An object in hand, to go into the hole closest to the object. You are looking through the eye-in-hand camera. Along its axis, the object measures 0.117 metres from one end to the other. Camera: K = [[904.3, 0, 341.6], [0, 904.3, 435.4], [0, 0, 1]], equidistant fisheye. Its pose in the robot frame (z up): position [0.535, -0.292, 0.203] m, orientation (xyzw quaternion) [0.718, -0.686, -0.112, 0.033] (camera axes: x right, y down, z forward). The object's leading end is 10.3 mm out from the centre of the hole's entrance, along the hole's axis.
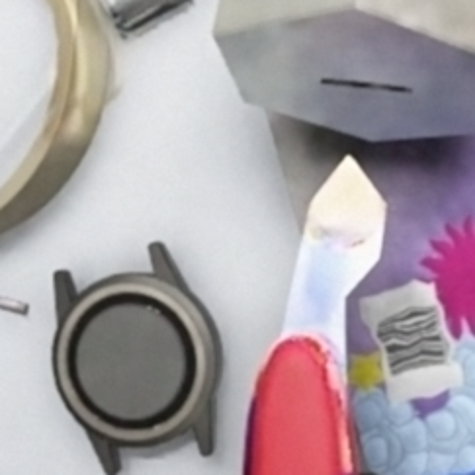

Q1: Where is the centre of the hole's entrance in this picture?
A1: [365, 85]
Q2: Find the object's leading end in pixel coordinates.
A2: [349, 155]
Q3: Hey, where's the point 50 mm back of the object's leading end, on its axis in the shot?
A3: [331, 439]
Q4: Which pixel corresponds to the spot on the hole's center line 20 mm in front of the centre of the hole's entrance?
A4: [347, 197]
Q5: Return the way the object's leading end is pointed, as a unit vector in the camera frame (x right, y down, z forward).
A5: [0.07, -0.96, -0.26]
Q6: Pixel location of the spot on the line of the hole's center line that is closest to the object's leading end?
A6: [356, 141]
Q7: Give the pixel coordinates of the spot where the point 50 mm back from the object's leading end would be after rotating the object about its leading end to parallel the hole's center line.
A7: [303, 446]
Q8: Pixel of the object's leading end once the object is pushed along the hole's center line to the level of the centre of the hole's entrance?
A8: [358, 101]
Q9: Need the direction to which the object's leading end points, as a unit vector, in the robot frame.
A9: [1.00, -0.04, 0.05]
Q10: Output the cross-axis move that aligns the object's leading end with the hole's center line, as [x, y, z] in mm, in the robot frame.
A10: [1.6, -1.8, 7.2]
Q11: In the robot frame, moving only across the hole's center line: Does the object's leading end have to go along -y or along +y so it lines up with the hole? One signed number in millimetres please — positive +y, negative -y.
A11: -2
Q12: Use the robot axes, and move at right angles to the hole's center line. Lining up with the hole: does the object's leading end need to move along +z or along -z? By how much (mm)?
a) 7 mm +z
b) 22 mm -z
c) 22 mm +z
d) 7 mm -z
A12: a
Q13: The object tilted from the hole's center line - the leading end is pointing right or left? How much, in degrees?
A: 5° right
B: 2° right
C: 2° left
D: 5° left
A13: D
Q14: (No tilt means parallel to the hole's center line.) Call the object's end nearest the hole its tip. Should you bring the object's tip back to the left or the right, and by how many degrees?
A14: The right, 5°
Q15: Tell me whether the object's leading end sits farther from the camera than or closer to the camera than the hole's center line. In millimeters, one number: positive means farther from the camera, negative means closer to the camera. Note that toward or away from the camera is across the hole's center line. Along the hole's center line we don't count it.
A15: 8
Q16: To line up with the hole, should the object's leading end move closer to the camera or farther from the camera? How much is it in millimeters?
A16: Closer, 8 mm
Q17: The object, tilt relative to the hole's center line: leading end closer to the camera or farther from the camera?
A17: Closer
